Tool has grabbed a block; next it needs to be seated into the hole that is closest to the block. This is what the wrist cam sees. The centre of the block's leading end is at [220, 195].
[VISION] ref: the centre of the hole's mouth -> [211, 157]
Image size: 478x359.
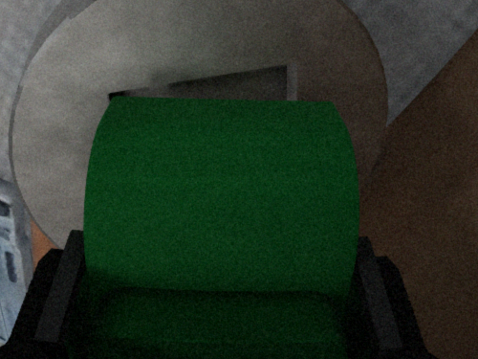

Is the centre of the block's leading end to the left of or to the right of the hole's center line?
left

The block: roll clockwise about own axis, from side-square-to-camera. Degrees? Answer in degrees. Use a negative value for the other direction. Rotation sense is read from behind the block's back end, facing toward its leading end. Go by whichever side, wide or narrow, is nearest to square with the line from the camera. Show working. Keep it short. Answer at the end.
Across its leading end, its midline runs from [117, 191] to [322, 196]
Square to the camera, that would run from [117, 193] to [322, 193]
So it's rolled about 2° clockwise
Answer: 2

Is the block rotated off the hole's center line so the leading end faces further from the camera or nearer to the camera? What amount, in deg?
11 degrees further

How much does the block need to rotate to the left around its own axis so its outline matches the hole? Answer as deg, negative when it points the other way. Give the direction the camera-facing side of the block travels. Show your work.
Across its leading end, its midline runs from [117, 191] to [322, 196]
Matched to the hole, that would run from [118, 200] to [322, 187]
So it's rolled about 6° to the right
Answer: 6

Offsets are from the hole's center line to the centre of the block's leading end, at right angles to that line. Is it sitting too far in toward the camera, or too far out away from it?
Too far in toward the camera

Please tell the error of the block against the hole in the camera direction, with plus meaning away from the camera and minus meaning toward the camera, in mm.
-6.5 mm

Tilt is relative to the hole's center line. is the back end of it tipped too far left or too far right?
left

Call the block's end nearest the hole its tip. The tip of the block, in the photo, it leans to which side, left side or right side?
right

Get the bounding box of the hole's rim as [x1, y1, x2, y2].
[106, 62, 297, 237]

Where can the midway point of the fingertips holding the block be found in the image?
[218, 265]

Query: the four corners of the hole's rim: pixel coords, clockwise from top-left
[106, 93], [297, 62], [294, 206], [136, 237]

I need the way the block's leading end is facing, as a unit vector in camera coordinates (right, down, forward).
[0.03, -0.29, 0.96]

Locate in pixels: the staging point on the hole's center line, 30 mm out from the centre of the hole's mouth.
[232, 212]

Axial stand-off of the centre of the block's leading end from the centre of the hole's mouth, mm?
28.0 mm

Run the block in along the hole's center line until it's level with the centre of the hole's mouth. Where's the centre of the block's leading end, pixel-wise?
[201, 145]

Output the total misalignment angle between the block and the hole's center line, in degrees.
15
